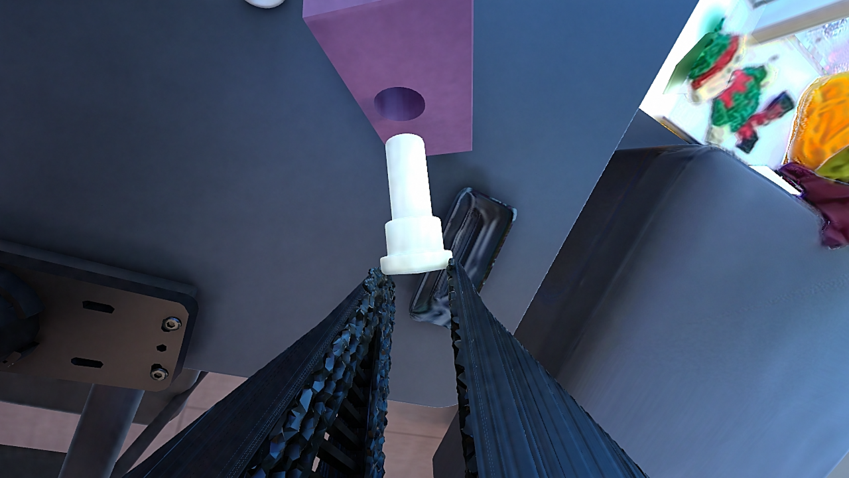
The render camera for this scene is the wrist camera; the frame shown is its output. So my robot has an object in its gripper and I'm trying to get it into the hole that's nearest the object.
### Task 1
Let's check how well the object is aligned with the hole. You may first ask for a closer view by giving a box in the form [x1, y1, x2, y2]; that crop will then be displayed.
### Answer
[290, 10, 560, 280]
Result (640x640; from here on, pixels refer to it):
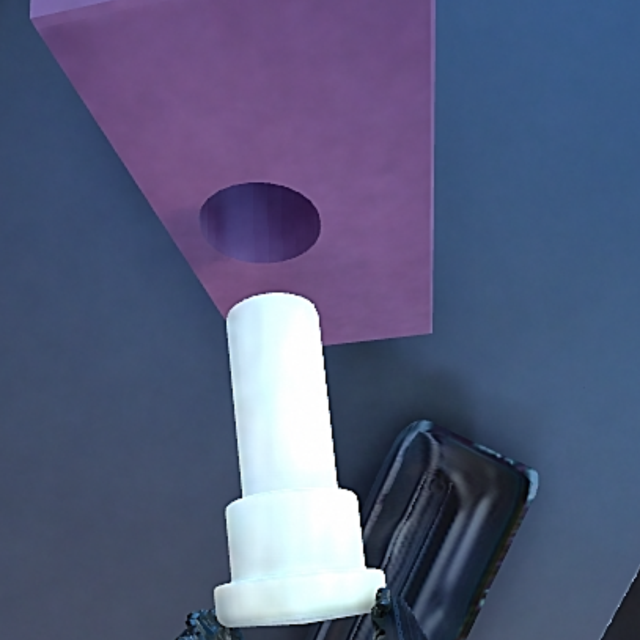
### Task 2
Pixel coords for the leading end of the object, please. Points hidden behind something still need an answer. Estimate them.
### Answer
[271, 314]
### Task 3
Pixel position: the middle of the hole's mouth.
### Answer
[260, 226]
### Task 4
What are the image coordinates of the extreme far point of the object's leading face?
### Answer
[271, 335]
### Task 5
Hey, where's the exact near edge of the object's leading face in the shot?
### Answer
[272, 289]
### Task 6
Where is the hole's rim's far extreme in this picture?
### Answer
[261, 263]
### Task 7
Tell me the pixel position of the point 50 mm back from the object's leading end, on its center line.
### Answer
[302, 615]
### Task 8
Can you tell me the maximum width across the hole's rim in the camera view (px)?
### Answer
122 px
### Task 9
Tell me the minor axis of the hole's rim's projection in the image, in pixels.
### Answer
81 px
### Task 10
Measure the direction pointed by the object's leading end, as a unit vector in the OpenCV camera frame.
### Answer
[-0.11, -0.99, 0.12]
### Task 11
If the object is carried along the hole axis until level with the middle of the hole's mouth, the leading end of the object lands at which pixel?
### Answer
[270, 218]
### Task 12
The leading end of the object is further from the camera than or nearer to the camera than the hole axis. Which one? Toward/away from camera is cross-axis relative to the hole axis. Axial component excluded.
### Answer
nearer
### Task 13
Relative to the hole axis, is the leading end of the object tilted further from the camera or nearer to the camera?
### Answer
nearer
